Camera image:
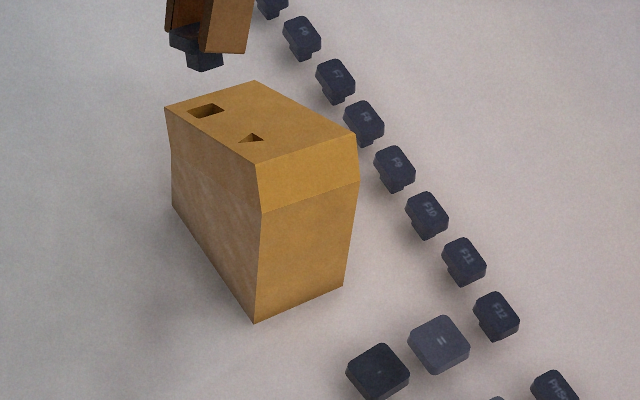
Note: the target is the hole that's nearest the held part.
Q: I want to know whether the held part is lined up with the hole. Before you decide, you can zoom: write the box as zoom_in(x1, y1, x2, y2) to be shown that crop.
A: zoom_in(120, 20, 260, 160)
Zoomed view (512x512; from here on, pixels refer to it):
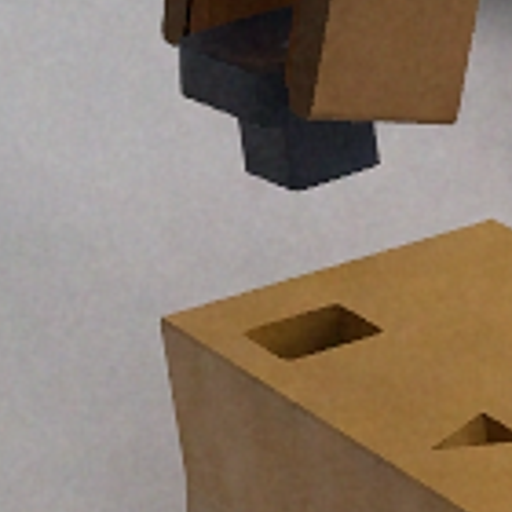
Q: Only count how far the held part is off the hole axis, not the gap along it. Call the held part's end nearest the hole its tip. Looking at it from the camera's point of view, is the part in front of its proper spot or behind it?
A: front
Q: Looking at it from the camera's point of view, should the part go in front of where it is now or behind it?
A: behind
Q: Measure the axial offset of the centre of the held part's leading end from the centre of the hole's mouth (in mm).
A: 17.3
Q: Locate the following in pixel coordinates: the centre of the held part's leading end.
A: (312, 167)
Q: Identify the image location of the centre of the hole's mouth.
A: (312, 332)
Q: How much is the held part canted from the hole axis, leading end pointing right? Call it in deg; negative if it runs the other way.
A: 0
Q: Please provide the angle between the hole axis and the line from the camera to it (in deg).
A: 69
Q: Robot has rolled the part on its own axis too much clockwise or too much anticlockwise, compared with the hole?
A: anticlockwise
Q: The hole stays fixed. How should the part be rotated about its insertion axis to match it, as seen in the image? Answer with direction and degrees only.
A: clockwise 6 degrees
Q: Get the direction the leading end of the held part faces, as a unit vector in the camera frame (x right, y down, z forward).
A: [0.10, 0.90, 0.42]
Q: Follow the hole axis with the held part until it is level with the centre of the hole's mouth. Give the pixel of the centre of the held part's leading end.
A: (341, 359)
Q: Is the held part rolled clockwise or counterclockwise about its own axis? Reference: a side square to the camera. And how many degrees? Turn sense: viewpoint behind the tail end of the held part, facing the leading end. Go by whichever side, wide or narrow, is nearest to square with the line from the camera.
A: 30° counterclockwise
